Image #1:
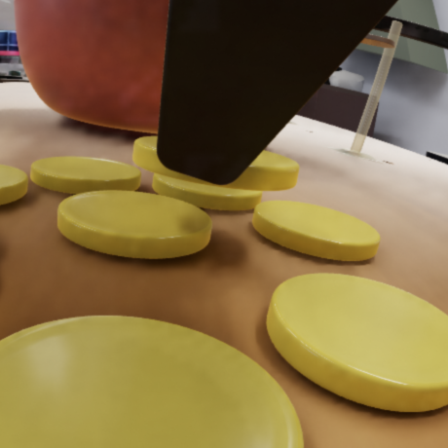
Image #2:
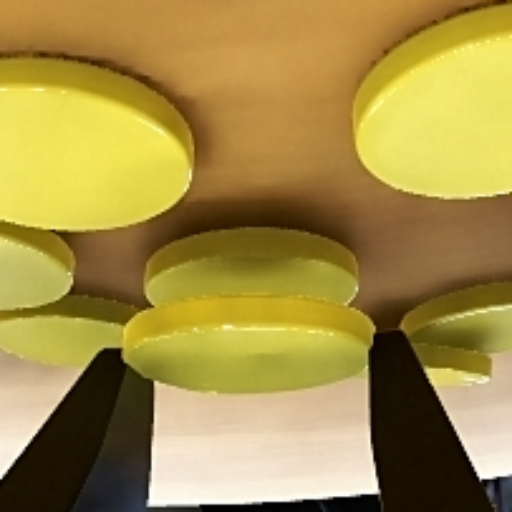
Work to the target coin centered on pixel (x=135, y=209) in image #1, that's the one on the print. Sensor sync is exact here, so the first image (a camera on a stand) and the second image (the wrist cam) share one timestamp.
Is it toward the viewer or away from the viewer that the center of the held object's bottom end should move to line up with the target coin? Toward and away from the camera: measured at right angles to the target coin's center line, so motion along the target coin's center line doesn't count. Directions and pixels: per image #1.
away
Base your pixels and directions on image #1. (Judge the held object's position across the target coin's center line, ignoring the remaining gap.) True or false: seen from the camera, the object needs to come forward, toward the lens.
False
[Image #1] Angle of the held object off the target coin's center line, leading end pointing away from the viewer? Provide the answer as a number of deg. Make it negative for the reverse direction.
-1
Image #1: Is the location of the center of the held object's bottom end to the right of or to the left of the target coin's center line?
right
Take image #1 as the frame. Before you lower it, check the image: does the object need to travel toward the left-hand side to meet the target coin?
Yes
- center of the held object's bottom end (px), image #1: [214, 170]
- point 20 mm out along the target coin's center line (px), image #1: [148, 100]
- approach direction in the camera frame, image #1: [-0.12, 0.93, 0.36]
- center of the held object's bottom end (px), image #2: [249, 334]
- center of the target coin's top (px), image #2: [251, 296]
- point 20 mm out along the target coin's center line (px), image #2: [252, 443]
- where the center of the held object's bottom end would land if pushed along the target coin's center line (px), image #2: [248, 257]
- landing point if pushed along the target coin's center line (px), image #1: [206, 223]
